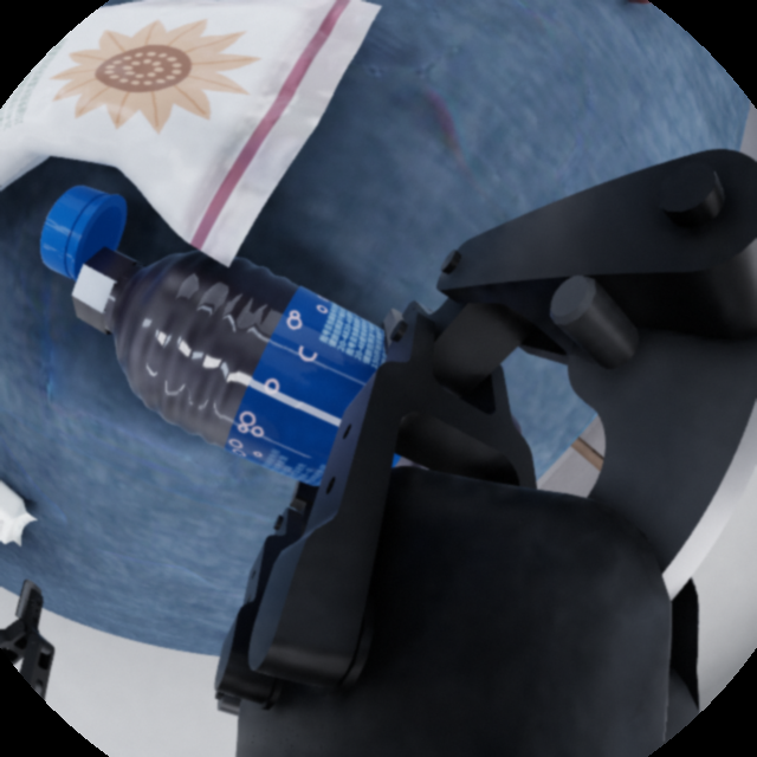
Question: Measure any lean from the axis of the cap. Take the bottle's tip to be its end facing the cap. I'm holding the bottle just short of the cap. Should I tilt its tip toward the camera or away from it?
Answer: Toward the camera.
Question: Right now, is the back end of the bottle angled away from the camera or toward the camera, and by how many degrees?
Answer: Toward the camera, 10.2 degrees
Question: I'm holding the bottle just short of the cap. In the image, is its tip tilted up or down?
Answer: Up
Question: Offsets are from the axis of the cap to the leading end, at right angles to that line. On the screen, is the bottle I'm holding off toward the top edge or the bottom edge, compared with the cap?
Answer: bottom
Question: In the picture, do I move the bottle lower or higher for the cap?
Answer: Move it higher in the picture.
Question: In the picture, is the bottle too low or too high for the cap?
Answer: It's too low in the picture.
